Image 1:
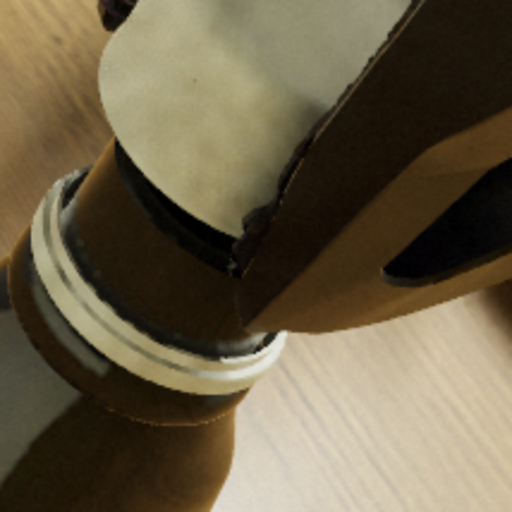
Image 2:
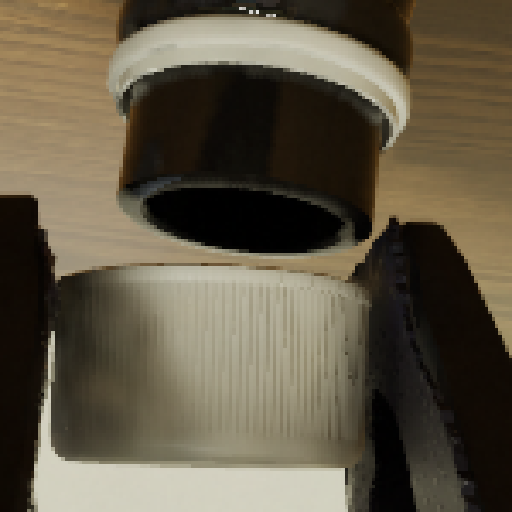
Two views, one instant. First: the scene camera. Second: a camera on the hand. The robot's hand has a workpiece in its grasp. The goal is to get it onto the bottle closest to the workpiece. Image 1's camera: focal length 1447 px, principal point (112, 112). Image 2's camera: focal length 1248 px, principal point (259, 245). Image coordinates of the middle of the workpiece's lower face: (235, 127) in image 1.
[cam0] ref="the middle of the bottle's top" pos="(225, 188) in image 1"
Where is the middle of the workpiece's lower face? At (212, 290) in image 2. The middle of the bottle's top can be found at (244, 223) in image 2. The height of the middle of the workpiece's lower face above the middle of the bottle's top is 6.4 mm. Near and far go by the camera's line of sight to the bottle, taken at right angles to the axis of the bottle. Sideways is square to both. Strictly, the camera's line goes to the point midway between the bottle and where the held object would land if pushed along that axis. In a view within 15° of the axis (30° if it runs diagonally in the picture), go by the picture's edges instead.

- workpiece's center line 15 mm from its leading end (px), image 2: (207, 452)
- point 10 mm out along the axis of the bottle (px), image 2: (232, 326)
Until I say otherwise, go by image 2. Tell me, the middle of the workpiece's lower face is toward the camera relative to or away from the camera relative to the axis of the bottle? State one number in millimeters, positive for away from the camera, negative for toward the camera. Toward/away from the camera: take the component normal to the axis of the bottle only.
+1.7
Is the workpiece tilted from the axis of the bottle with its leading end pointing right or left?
left
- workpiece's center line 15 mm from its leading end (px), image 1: (316, 21)
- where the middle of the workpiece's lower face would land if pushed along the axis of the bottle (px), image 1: (202, 172)
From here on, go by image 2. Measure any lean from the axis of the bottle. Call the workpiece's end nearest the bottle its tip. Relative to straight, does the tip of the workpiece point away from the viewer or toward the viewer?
toward
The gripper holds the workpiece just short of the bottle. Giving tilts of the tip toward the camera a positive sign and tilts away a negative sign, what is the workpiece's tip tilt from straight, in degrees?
+5°
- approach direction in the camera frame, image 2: [0.11, -0.95, 0.29]
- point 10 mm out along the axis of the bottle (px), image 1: (278, 117)
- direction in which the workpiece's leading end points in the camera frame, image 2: [0.02, -0.98, 0.19]
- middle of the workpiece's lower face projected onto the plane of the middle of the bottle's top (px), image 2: (220, 225)
